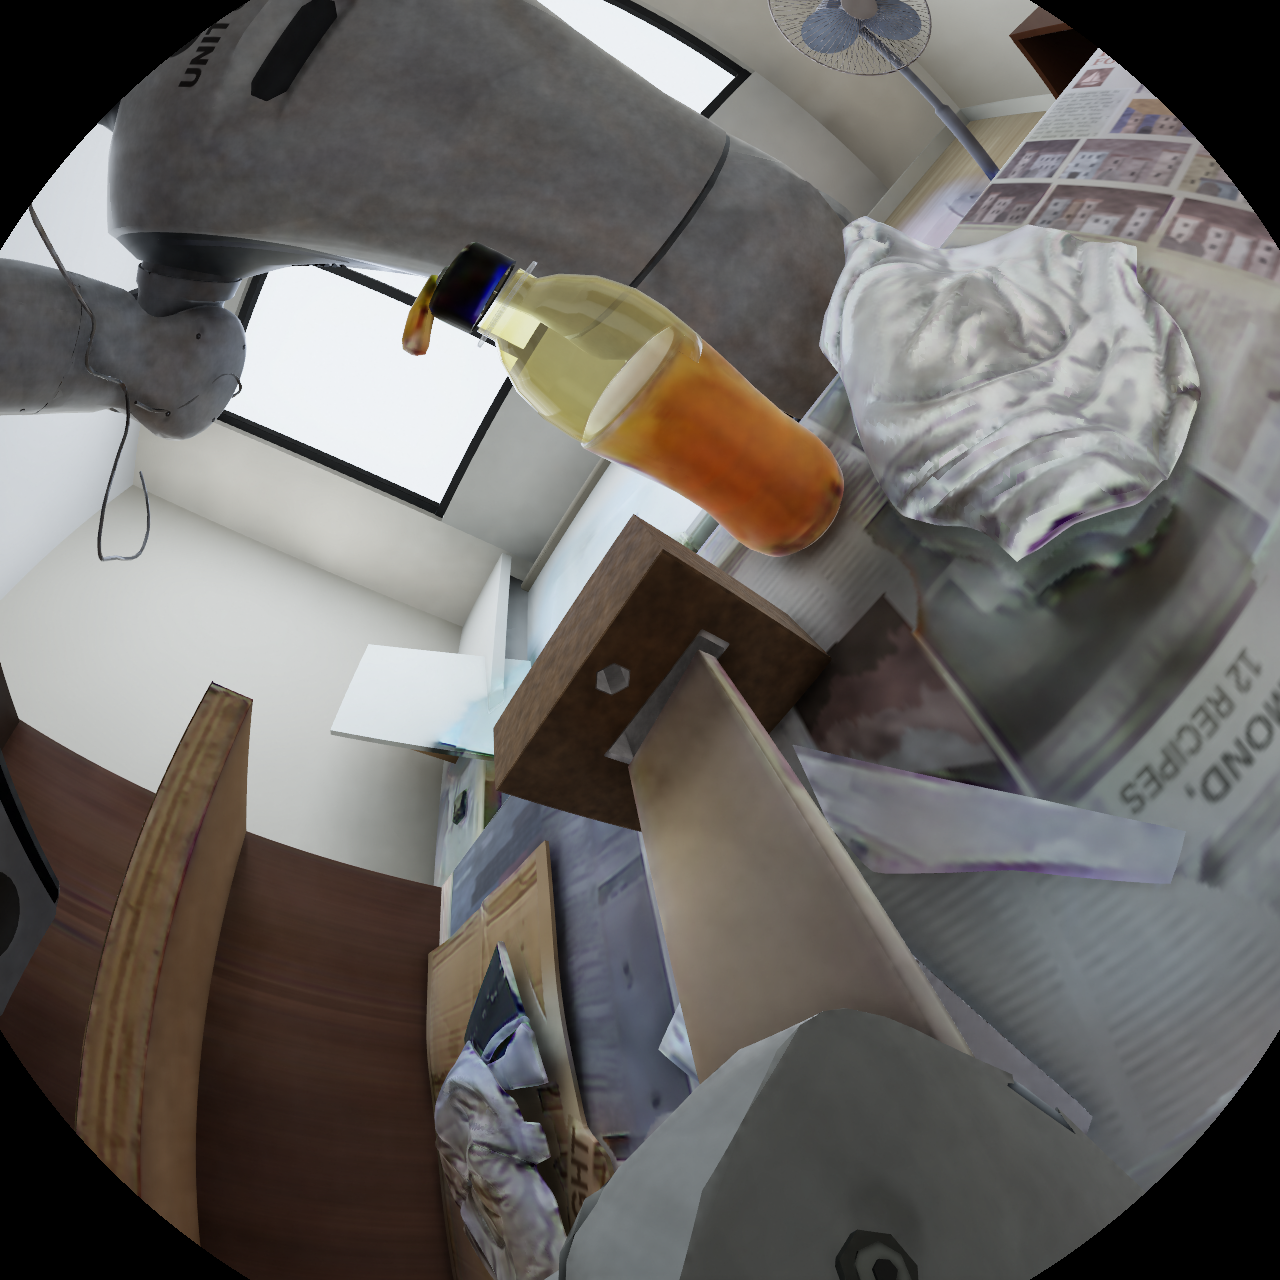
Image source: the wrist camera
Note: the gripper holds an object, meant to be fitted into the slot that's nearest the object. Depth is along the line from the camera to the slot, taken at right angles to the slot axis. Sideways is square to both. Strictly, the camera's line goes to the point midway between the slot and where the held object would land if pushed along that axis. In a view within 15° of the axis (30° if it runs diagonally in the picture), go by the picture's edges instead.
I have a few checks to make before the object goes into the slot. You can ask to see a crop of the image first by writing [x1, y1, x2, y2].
[440, 540, 1040, 1140]
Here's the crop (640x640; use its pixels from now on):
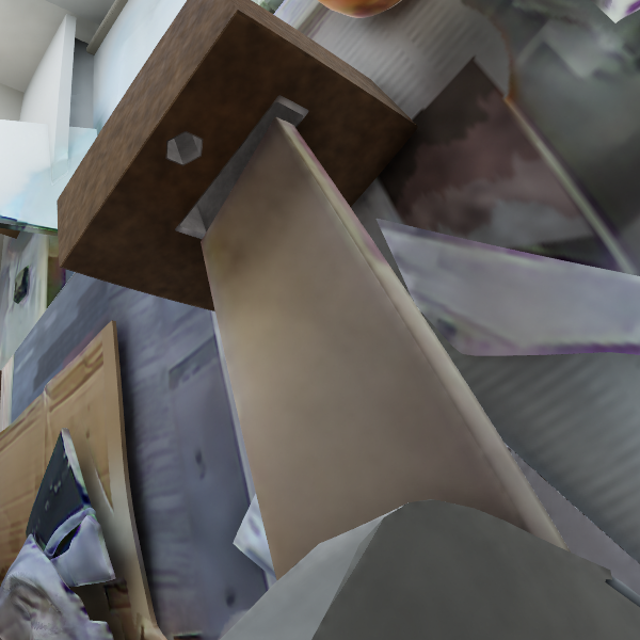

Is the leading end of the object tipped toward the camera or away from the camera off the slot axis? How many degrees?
Away, 11°

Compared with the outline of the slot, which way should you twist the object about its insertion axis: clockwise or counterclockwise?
Twist it clockwise.

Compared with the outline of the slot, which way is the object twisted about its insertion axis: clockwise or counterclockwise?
It's twisted counterclockwise.

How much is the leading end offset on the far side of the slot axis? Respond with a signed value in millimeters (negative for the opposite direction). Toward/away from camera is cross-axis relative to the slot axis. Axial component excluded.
2.2

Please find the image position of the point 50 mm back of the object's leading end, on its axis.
[289, 293]

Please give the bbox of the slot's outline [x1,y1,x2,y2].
[179, 100, 304, 235]

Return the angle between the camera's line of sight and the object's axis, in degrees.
31°

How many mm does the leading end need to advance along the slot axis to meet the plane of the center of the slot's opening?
2.9 mm

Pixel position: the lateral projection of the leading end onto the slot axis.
[242, 179]

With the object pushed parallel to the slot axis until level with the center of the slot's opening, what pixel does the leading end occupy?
[242, 178]
